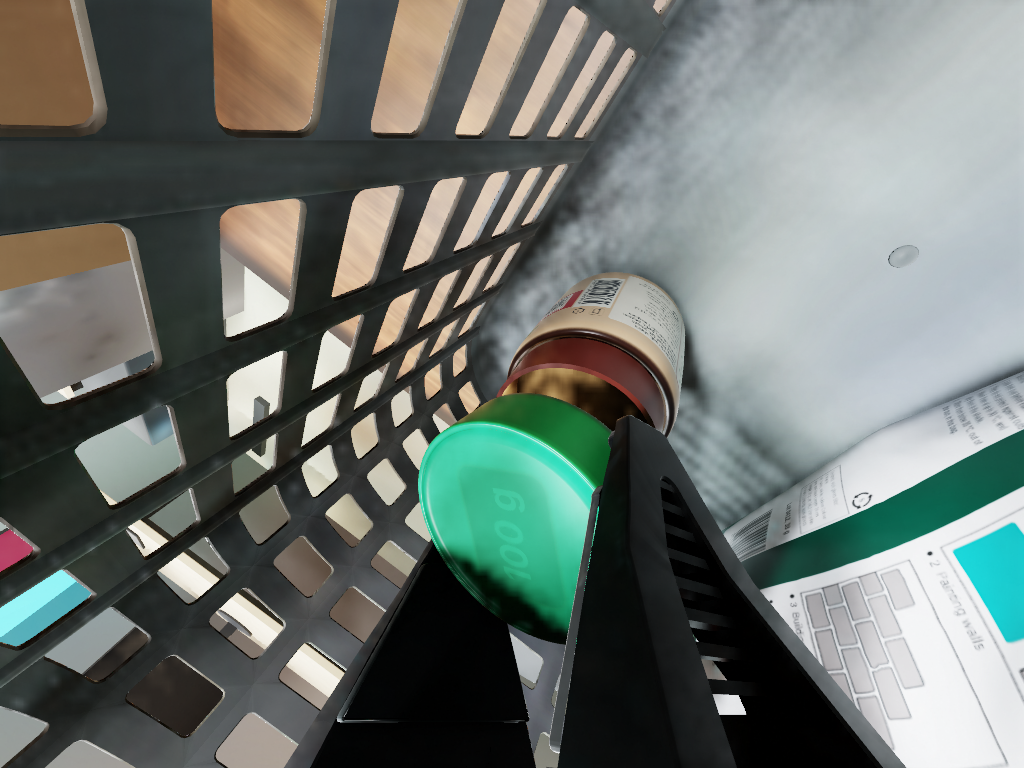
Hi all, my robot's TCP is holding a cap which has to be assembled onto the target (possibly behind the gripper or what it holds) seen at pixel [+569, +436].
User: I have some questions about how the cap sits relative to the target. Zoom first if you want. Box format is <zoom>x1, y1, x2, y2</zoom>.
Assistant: <zoom>350, 300, 750, 700</zoom>
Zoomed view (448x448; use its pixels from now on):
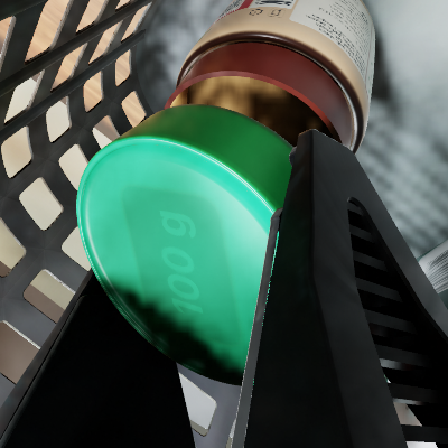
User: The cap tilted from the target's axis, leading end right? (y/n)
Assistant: yes
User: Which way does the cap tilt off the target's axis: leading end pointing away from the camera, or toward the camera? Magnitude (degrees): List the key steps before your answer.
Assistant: Leading end at (217, 220)
10 mm back along its center line: (198, 242)
If it were straight, that would be at (203, 250)
The difference has a component of 3.8 px toward the camera
At about 2.21 px/mm, that's 3.8 / 2.21 = 1.7 mm
Its tail end leans asin(1.7 / 10) = 10° that way, so its leading end points away from the camera
Answer: away, 10°
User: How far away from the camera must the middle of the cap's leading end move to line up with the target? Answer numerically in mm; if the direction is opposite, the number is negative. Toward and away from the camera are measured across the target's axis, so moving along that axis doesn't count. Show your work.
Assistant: Leading end at (217, 220), target at (245, 152)
Gap along the axis ≈ 25.8 mm
Pushed straight on, it lands at (244, 159)
Its miss has a component of 6.6 px away from the camera
Scale that way ≈ 2.26 px/mm
Offset = 6.6 / 2.26 = 2.9 mm
Answer: -2.9
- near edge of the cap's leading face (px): (265, 125)
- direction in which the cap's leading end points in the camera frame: [0.53, -0.31, 0.79]
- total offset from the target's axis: 2.9 mm
